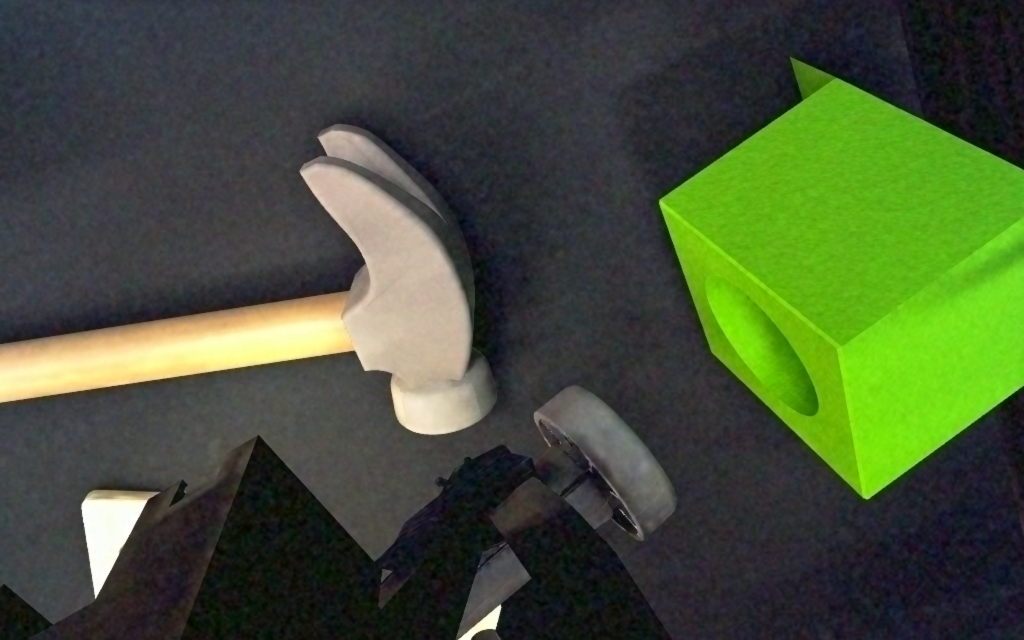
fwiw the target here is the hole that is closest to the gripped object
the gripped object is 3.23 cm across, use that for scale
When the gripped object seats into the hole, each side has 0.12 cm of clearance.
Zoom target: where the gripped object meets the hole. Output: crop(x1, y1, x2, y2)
crop(440, 80, 1000, 640)
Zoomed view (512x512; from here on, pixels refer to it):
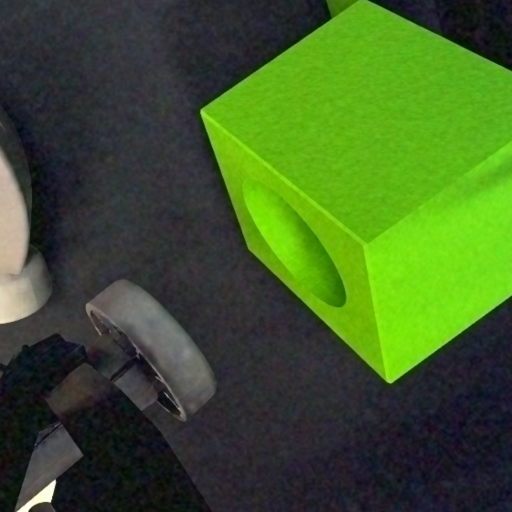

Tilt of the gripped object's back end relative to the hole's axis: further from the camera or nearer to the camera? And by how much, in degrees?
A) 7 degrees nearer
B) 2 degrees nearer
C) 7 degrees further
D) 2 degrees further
A

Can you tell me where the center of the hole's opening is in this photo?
[291, 243]

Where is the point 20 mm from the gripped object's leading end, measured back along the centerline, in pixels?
[98, 393]

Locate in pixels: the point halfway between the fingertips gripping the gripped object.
[69, 374]

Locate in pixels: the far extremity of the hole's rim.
[275, 254]

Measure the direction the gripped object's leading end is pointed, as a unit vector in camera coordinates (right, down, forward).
[0.76, -0.61, 0.20]

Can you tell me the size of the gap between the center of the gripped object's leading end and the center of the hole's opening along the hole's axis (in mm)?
34.2

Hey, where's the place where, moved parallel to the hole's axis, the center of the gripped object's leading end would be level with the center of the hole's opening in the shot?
[294, 243]
